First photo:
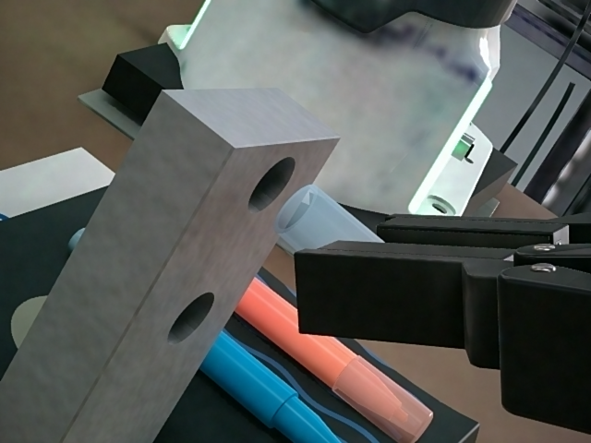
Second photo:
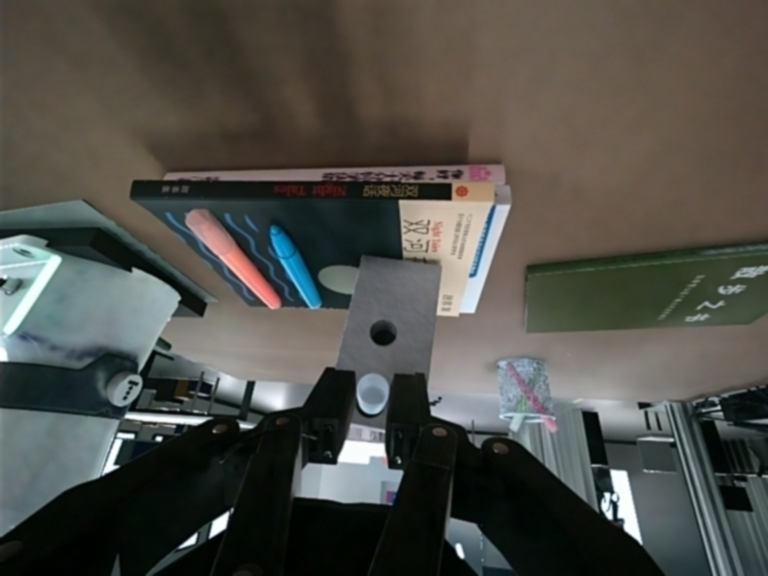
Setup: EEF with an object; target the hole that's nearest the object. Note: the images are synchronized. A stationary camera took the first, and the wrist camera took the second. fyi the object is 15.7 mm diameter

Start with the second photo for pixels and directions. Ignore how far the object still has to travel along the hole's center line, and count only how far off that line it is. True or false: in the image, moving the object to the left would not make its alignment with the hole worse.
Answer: True
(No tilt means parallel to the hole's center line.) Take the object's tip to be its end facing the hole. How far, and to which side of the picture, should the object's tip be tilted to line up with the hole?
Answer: 4° to the right
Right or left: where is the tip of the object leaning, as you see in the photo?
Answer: left
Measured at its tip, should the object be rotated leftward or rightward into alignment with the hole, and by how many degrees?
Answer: Rightward, 4°
